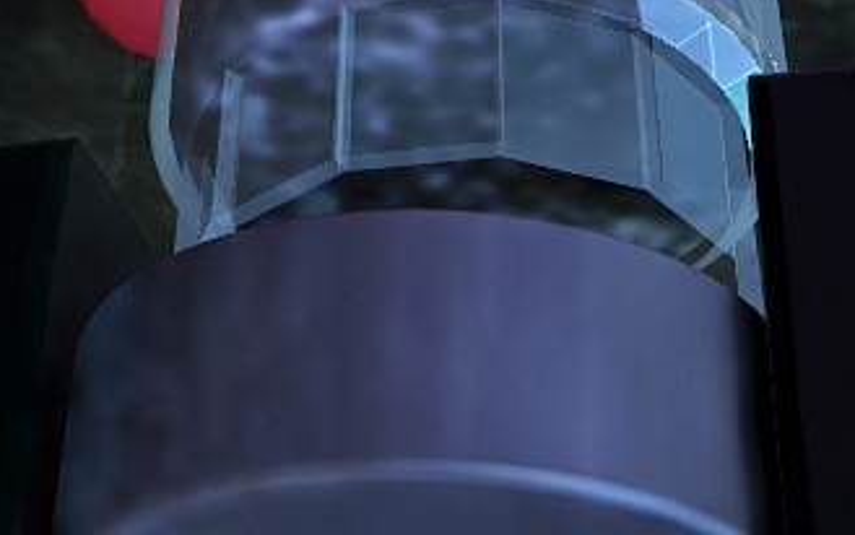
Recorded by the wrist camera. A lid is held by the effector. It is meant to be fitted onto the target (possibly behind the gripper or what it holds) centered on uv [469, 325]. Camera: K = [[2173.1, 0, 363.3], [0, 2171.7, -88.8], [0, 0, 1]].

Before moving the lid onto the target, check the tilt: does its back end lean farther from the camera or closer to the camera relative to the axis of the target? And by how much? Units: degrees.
5° farther
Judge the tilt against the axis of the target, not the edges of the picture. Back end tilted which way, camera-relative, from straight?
Away from the camera.
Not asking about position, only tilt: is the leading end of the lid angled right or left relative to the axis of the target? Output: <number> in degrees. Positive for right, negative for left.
1
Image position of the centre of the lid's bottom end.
(431, 390)
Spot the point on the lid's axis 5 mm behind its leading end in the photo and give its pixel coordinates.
(430, 468)
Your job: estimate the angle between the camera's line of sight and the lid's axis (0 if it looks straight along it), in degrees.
64
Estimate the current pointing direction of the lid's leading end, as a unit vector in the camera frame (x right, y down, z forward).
[0.04, -0.78, 0.62]
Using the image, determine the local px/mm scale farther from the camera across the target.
8.9
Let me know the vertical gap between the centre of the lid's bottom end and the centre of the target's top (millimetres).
4.8
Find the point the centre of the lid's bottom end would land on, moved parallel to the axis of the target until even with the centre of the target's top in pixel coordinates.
(432, 321)
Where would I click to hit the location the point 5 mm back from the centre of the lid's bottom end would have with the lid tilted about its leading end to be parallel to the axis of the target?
(431, 464)
